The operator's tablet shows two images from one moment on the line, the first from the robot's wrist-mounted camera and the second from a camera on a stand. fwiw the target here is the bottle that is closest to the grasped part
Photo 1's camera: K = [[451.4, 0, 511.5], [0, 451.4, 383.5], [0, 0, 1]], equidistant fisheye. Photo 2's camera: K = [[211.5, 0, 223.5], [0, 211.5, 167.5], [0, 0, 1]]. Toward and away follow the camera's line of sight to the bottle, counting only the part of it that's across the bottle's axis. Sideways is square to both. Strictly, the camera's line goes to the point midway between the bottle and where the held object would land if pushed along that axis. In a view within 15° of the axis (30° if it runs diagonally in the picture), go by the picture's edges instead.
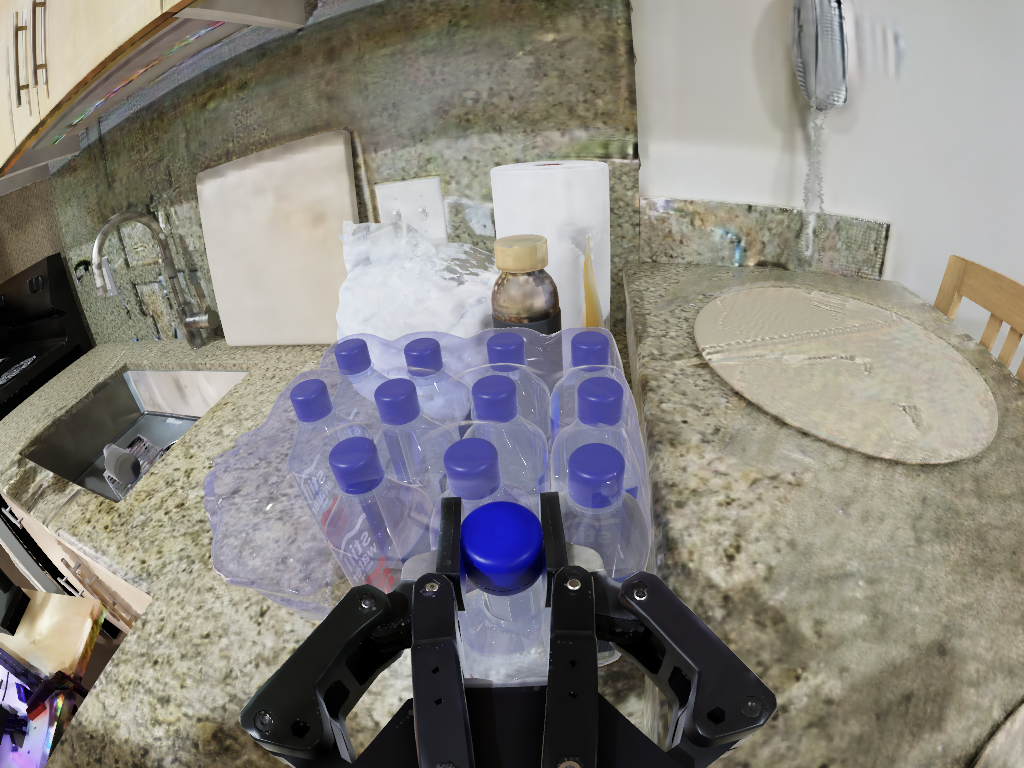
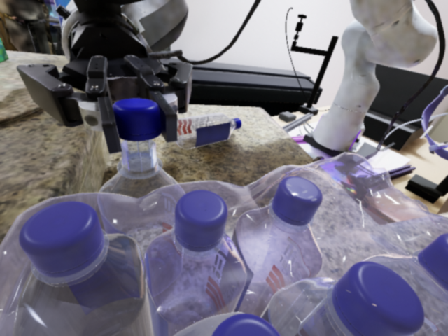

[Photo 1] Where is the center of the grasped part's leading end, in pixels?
[504, 561]
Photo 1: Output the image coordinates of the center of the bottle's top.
[510, 574]
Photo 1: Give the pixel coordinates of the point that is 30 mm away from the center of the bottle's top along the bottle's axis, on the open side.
[503, 524]
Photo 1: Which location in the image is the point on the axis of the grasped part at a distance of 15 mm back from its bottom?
[501, 539]
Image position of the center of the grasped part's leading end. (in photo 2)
[139, 132]
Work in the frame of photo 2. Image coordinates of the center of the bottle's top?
[138, 144]
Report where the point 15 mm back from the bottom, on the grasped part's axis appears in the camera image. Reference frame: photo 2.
[136, 111]
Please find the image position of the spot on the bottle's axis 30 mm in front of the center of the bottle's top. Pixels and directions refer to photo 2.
[134, 103]
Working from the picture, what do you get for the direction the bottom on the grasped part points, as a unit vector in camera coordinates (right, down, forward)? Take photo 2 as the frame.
[-0.08, 0.85, 0.52]
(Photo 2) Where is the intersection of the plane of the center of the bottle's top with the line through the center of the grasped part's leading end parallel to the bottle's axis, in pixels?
[140, 143]
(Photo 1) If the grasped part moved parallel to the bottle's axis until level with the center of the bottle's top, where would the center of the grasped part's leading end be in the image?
[506, 574]
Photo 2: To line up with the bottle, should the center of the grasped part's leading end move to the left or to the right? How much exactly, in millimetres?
Left, 1.7 mm
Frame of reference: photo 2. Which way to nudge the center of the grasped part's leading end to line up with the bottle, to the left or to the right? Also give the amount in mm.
Left, 1.7 mm
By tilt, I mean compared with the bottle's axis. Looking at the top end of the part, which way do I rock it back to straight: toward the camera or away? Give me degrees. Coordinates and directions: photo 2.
Toward the camera, 5°
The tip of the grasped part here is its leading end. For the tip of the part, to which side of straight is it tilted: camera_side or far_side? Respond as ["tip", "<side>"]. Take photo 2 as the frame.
["tip", "camera_side"]
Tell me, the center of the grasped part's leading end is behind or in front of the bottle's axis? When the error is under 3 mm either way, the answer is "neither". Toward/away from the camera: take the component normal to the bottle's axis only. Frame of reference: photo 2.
neither
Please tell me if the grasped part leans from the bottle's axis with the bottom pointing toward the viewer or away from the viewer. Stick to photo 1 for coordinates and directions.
Away
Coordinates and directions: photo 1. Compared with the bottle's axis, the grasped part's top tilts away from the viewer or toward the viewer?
Toward
